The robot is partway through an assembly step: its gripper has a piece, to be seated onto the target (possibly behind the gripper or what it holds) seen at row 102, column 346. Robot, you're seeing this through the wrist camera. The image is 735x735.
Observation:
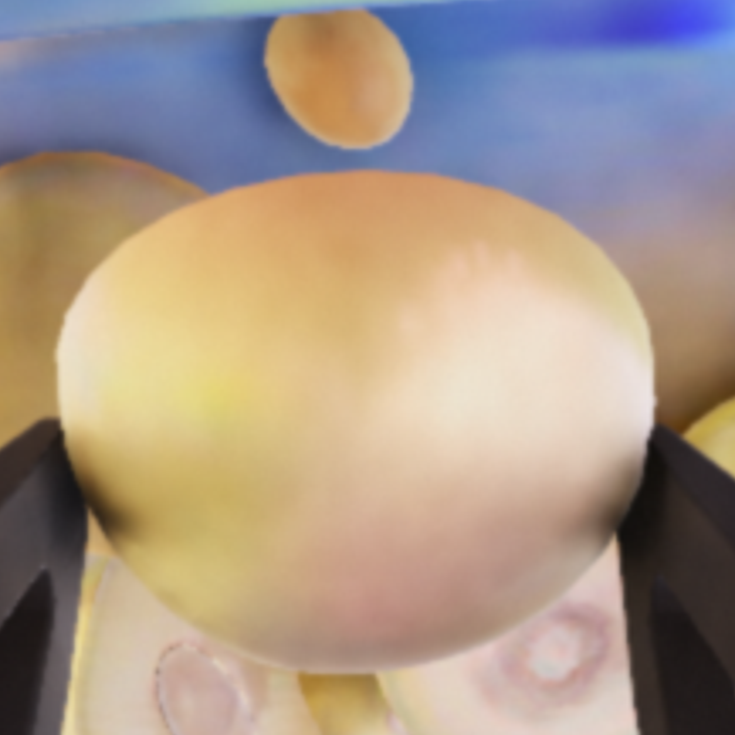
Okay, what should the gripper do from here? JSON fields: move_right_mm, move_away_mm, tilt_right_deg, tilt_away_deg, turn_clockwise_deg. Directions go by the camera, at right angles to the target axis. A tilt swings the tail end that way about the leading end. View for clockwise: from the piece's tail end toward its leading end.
{"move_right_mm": 5.2, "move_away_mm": 1.0, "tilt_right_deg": 8, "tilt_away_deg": -6, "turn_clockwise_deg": 0}
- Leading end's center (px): (358, 393)
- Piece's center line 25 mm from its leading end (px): (359, 629)
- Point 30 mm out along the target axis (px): (379, 241)
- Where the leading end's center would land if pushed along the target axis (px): (305, 105)
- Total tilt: 10°
